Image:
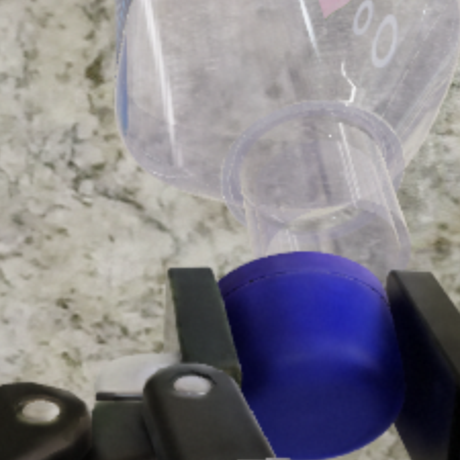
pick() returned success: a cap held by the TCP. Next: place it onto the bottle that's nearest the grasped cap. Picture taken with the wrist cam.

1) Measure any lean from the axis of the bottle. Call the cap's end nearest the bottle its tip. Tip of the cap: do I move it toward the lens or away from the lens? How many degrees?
Away from the lens, 4°
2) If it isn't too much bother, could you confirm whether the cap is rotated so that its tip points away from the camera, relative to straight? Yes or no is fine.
No
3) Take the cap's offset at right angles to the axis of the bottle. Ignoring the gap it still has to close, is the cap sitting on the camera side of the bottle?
No
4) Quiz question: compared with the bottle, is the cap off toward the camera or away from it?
Away from it
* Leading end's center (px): x=291, y=313
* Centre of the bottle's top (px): x=331, y=256
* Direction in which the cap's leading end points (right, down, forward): [0.02, -0.69, 0.73]
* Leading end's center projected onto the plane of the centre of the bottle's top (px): x=287, y=291
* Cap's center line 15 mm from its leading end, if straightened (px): x=306, y=385
